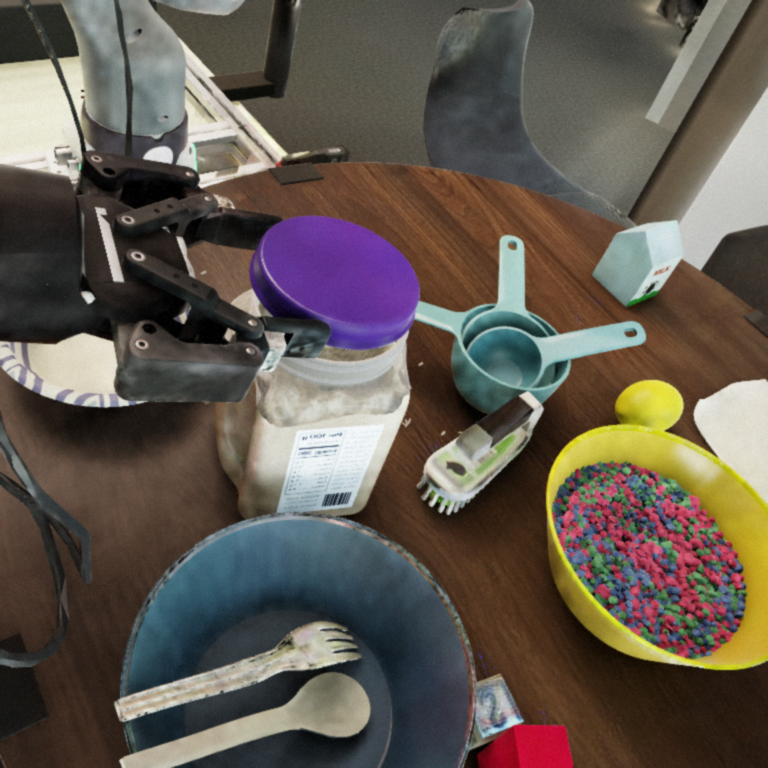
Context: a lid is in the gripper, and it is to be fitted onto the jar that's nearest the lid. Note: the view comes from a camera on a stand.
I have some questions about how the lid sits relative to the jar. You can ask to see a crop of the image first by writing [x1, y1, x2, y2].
[120, 120, 450, 450]
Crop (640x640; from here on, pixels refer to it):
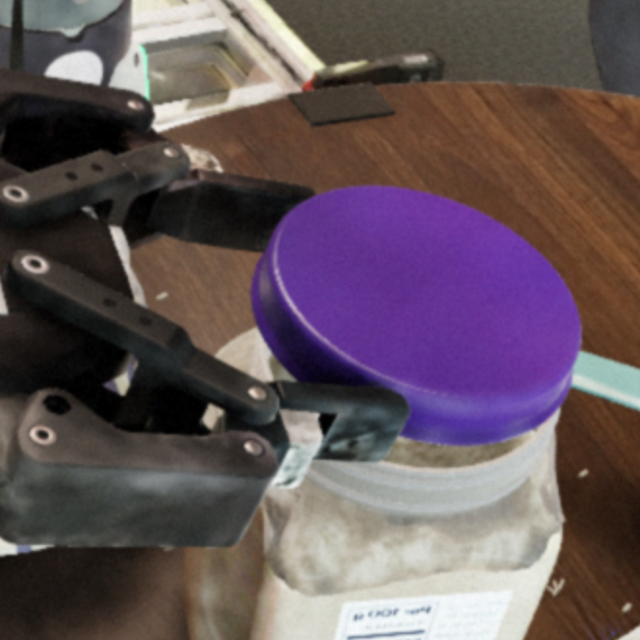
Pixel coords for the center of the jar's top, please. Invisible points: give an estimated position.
x=413, y=359
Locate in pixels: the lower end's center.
x=416, y=324
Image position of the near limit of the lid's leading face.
x=388, y=434
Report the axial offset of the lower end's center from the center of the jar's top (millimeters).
8 mm
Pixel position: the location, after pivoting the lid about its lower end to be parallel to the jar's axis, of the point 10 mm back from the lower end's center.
x=422, y=298
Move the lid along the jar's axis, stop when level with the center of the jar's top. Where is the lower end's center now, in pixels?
x=410, y=345
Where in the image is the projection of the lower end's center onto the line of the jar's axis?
x=418, y=339
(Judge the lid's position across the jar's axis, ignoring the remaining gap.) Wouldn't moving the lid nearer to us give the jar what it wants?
Yes
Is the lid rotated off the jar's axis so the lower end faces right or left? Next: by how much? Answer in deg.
Left, 5 degrees
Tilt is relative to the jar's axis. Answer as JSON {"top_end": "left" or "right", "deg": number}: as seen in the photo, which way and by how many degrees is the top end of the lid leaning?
{"top_end": "right", "deg": 5}
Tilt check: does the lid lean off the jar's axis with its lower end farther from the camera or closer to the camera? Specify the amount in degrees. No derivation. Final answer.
Closer, 3 degrees
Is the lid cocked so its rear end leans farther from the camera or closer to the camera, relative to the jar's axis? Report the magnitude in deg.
Farther, 3 degrees
